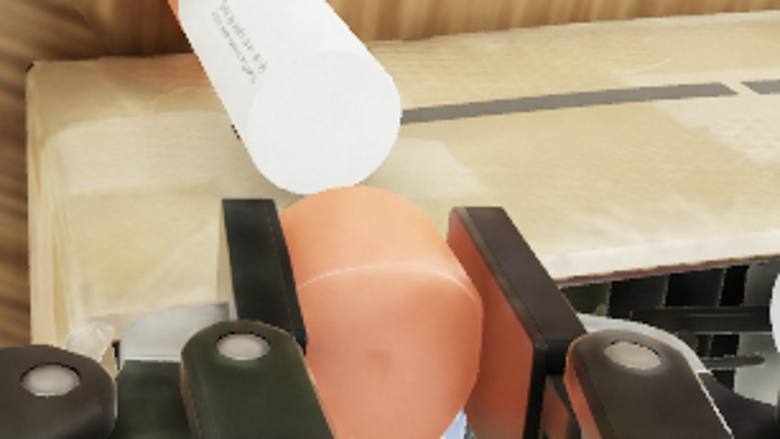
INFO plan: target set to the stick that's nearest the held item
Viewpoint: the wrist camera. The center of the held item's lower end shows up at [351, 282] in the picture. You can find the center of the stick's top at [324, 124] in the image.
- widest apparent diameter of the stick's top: 161 px
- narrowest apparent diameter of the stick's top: 138 px
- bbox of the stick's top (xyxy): [246, 49, 401, 195]
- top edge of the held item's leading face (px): [354, 184]
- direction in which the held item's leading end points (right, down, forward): [-0.01, -0.23, 0.97]
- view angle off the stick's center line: 29.9°
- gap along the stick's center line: 39.3 mm
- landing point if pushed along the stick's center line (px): [279, 157]
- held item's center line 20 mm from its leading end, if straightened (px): [400, 367]

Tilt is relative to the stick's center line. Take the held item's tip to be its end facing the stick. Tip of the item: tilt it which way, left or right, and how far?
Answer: 10.1° to the left

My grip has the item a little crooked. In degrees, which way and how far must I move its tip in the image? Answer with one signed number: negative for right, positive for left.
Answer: 10.1°

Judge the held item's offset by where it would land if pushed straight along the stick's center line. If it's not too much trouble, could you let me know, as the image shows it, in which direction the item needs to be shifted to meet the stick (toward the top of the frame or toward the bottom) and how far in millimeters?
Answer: Toward the top of the frame, 5.3 mm

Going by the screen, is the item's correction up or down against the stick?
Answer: The correction is up on the screen.

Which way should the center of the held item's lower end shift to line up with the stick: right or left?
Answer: right

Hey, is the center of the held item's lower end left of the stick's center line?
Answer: yes

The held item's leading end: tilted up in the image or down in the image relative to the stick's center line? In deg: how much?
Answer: down, 9.3°

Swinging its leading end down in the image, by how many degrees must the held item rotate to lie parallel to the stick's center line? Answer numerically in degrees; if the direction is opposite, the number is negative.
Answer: -9.3
